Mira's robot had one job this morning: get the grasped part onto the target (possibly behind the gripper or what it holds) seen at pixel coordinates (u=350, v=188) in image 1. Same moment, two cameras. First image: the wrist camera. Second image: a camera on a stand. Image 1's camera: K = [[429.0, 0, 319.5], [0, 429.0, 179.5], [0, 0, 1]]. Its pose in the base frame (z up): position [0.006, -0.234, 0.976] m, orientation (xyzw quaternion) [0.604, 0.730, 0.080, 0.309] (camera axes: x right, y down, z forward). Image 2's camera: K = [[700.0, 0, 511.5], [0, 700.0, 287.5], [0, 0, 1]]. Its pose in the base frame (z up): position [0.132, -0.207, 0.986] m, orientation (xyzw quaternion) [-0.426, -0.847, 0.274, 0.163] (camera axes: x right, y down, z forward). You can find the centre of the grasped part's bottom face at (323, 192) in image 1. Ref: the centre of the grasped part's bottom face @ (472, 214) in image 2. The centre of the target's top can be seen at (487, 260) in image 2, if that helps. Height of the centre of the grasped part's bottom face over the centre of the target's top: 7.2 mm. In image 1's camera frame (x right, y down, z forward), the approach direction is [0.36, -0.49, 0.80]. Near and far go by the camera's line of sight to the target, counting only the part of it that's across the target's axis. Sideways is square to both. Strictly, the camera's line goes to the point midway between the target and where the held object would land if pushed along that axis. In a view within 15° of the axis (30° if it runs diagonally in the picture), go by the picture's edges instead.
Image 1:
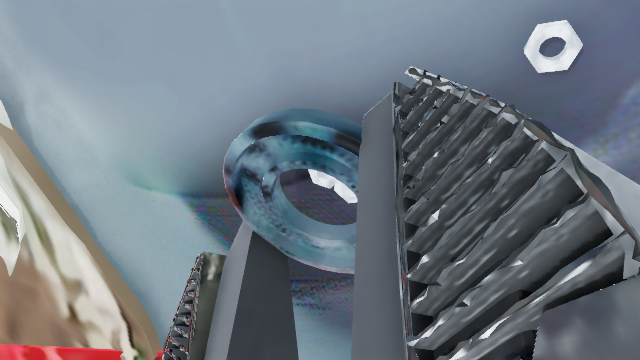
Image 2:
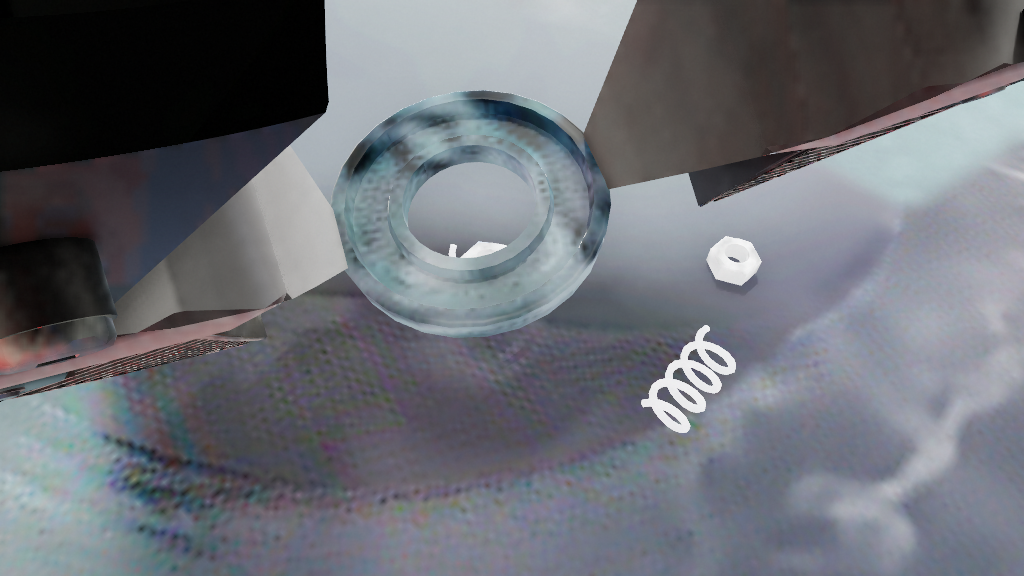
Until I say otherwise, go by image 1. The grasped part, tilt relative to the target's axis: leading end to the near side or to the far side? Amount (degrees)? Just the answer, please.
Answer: Near side, 11°

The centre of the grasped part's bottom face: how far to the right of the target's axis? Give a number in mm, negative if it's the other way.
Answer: -5

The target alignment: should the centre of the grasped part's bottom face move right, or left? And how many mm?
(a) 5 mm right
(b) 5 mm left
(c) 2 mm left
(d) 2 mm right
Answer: a
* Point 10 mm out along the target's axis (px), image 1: (338, 210)
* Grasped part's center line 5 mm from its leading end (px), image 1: (316, 206)
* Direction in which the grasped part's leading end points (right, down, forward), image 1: [0.34, -0.66, 0.67]
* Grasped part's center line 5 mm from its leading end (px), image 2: (468, 198)
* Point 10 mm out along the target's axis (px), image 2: (488, 222)
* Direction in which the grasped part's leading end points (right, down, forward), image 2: [0.06, 0.45, 0.89]
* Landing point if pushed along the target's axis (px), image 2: (472, 241)
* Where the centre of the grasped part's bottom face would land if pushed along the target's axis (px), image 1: (333, 177)

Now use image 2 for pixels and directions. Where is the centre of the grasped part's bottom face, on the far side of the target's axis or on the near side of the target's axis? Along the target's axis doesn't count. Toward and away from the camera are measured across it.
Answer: Far side

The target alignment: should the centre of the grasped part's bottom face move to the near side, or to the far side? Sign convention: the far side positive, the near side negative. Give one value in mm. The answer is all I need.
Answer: -4
